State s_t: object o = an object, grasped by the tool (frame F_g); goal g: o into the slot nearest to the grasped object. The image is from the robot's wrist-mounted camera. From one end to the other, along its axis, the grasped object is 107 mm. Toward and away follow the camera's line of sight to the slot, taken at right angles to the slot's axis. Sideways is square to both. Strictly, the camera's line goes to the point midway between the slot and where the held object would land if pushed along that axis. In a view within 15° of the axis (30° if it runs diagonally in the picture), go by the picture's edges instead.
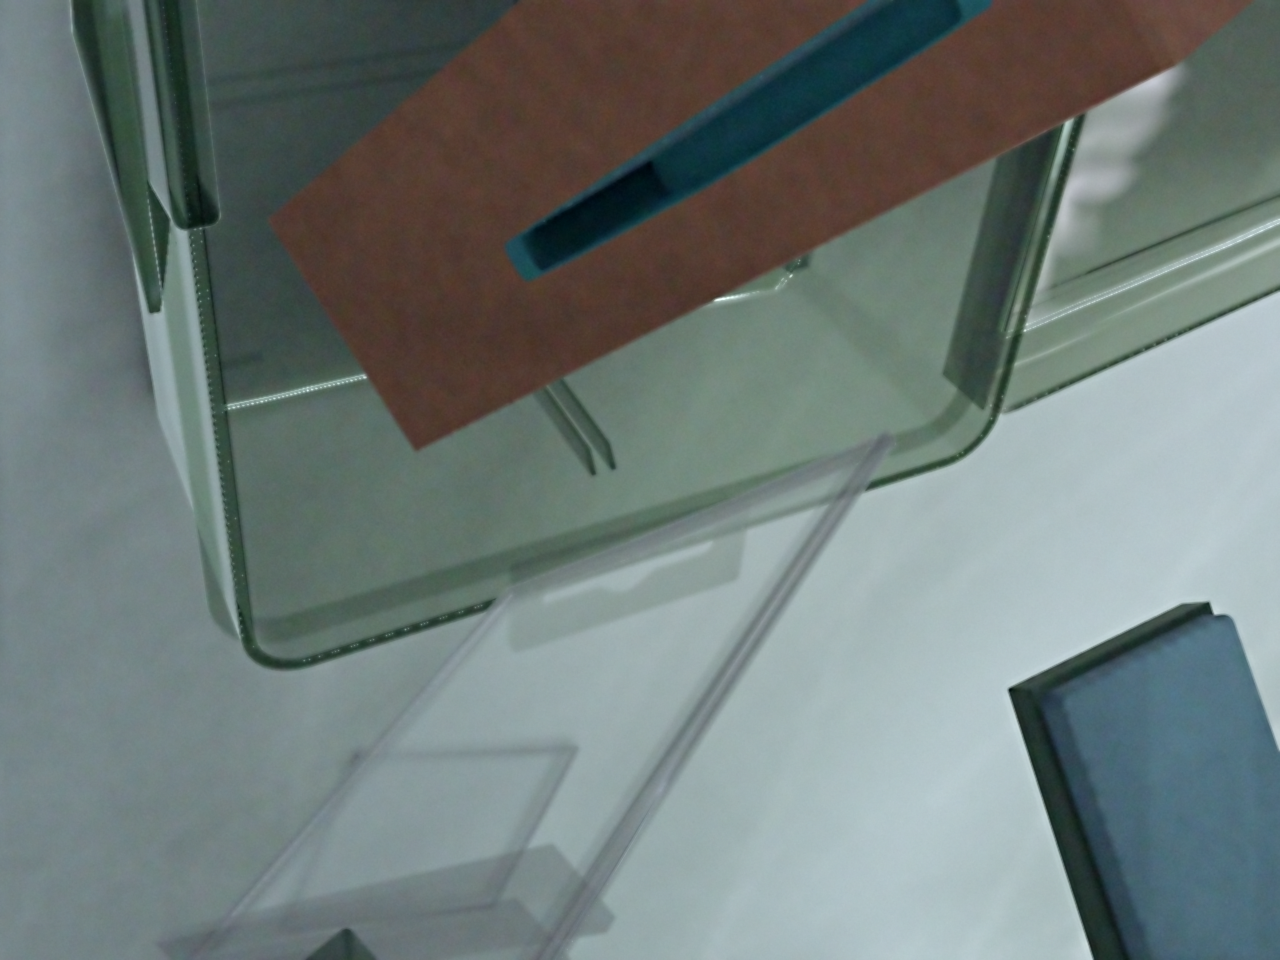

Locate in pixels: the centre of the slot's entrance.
x=708, y=147
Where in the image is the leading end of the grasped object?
x=681, y=522
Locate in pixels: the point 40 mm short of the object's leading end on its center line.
x=455, y=831
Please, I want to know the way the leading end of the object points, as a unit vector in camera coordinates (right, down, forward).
[0.44, -0.56, 0.70]
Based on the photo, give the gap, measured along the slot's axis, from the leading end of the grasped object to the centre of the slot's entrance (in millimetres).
8.1 mm
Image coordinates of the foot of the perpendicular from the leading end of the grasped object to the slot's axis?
x=652, y=180
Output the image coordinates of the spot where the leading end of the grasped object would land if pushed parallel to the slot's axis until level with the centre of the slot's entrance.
x=729, y=481
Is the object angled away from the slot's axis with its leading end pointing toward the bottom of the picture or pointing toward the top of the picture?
Up
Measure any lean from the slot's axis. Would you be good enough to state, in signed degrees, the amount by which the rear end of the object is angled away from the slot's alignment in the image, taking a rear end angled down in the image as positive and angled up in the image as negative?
+9°
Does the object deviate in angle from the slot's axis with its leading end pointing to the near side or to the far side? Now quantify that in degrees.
Far side, 6°
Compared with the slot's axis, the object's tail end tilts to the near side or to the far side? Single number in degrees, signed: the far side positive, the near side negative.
-6
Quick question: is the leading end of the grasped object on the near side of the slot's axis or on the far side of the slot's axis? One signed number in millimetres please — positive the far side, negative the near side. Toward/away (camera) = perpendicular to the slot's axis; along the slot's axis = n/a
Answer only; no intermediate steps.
22.6
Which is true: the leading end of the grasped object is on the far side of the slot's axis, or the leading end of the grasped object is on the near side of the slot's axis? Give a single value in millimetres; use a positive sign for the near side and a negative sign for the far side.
-22.6
